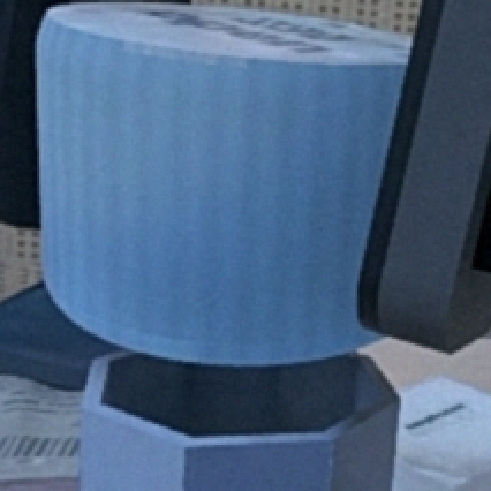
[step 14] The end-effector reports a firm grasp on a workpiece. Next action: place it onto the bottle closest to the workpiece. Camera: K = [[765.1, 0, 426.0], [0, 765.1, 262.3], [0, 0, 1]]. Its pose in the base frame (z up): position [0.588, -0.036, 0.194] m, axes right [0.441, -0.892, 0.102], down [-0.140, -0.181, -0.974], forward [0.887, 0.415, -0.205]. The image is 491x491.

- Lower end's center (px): [247, 275]
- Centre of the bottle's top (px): [245, 378]
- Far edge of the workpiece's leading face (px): [250, 213]
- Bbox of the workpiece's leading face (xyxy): [46, 213, 427, 369]
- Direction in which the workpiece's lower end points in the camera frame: [-0.12, 0.92, 0.38]
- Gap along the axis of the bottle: 9 mm
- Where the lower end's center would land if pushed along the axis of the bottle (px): [242, 364]
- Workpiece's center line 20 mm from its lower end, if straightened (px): [259, 54]
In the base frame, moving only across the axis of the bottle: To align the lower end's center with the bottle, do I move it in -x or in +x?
-x
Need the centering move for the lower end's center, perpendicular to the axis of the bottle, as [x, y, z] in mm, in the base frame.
[-2.6, -2.5, 0.0]
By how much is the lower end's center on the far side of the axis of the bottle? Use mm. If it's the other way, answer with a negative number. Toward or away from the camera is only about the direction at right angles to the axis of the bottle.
4
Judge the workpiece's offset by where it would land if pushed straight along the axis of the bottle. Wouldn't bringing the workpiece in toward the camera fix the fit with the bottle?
Yes
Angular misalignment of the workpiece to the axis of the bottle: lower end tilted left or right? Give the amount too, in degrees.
Right, 1°
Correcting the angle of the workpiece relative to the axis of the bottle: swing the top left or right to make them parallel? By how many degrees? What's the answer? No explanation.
Right, 1°
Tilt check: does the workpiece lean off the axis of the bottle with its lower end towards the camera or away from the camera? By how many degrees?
Away, 10°
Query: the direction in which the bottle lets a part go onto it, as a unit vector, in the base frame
[0.00, 0.00, -1.00]
